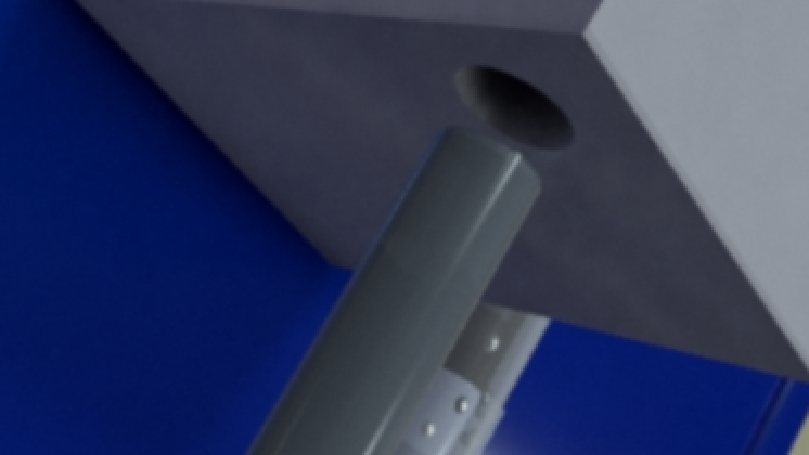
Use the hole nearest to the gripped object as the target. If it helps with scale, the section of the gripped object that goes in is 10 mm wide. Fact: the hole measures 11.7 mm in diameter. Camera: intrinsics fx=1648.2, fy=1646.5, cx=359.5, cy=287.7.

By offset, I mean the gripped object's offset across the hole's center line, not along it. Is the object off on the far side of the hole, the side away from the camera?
No
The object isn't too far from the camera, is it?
No, it isn't.
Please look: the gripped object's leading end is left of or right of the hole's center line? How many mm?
0.5 mm right
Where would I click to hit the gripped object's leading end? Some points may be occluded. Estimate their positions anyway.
(489, 161)
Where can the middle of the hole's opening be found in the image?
(513, 108)
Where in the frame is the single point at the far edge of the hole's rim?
(499, 132)
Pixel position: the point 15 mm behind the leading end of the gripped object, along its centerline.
(404, 308)
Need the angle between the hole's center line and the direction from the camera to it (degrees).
65
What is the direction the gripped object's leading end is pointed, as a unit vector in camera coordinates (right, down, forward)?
[0.49, -0.83, 0.28]
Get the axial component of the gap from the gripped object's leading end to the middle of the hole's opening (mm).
6.0
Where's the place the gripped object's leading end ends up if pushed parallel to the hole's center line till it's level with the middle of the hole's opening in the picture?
(522, 105)
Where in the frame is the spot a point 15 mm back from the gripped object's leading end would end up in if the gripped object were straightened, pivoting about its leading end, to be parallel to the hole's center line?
(401, 306)
